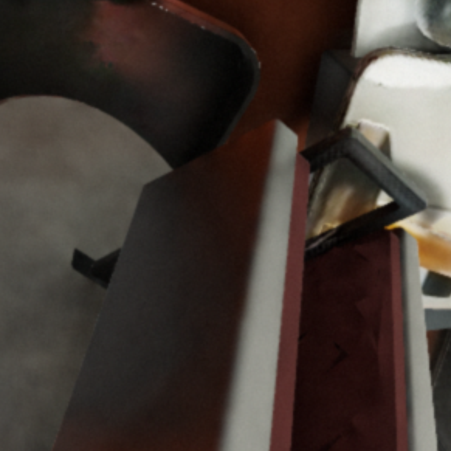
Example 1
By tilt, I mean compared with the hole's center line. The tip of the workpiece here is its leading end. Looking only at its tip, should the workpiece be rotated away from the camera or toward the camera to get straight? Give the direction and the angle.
Toward the camera, 6°
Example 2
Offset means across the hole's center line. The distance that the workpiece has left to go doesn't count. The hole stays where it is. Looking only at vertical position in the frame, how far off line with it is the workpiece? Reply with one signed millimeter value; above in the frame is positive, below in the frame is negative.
-2 mm
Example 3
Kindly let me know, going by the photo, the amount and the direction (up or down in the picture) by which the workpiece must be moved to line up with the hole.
Up, 2 mm
